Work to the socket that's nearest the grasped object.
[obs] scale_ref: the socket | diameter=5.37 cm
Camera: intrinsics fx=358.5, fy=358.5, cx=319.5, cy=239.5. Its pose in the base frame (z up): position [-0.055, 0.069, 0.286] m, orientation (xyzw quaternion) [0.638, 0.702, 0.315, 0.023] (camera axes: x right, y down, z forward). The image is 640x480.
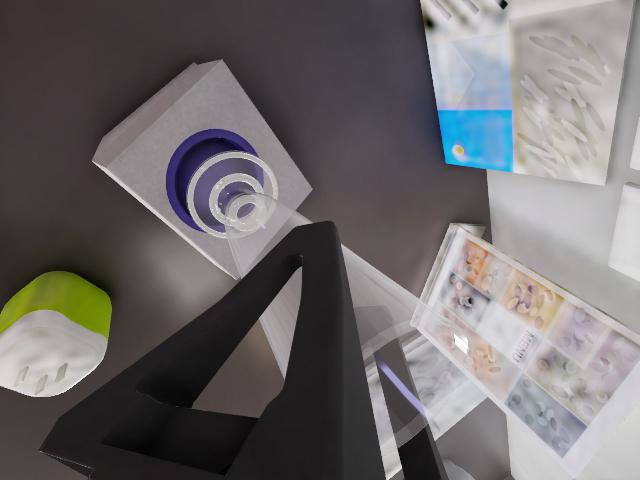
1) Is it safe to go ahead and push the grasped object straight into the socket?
No. Swing the grasped object's tail end 13 deg toward the top of the picture and 8 deg away from the viewer, pivoting on its leading end. Move the grasped object 4.7 mm toward the top of the picture and 1.4 mm toward the viewer. Then push it straight in.
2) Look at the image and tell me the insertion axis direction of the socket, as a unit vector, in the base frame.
[0.20, -0.30, -0.93]
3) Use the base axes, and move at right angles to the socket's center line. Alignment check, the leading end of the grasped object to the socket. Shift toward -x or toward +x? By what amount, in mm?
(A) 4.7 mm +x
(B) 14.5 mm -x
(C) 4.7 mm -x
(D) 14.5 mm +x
C
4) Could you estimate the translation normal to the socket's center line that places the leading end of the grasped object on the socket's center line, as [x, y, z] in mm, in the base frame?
[-4.7, 0.1, -1.1]
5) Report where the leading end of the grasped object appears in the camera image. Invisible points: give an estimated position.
[234, 196]
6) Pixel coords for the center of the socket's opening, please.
[219, 183]
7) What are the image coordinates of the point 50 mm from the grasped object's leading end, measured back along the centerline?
[263, 233]
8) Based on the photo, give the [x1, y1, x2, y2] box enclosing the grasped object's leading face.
[186, 150, 277, 237]
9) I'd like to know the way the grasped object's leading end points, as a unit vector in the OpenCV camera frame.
[-0.46, -0.44, 0.77]
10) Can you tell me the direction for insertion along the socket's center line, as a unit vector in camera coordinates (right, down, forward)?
[-0.65, -0.26, 0.71]
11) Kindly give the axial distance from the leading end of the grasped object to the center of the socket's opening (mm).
19.7 mm
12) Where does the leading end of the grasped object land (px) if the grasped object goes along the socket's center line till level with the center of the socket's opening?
[218, 190]
